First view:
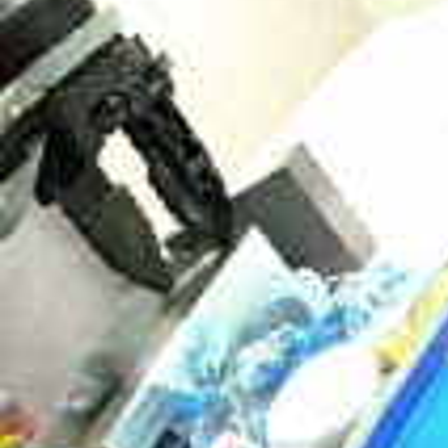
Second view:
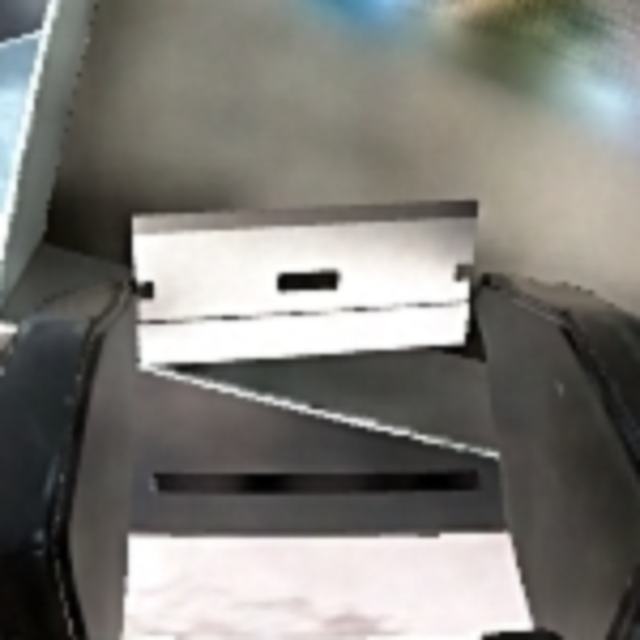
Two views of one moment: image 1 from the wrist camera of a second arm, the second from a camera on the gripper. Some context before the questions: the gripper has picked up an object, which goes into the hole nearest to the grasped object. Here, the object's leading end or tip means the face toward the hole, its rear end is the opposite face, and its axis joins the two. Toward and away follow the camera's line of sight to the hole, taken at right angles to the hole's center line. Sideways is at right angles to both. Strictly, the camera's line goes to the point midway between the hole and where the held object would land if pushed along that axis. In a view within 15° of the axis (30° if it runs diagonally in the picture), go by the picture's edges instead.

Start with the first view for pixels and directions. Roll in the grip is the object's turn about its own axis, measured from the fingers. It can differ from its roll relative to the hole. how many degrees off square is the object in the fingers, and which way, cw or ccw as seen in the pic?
6° ccw

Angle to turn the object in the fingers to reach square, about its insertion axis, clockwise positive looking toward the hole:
+6°

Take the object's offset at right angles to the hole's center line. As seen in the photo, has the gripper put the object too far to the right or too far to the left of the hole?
It has put it too far to the right.

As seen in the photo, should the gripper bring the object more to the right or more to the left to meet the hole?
It should bring it more to the left.

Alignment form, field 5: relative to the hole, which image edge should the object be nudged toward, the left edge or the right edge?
Left edge

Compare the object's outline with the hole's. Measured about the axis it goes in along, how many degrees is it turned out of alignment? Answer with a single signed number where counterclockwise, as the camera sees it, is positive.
+7 degrees

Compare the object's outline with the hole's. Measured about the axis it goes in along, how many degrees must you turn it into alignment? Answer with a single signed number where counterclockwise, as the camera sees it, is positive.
-7 degrees

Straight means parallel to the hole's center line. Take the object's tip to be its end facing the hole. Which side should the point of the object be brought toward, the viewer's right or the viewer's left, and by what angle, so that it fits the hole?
The viewer's left, 5°

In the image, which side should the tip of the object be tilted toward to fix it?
Left

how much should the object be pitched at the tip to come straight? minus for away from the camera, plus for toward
+2°

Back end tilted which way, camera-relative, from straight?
Toward the camera.
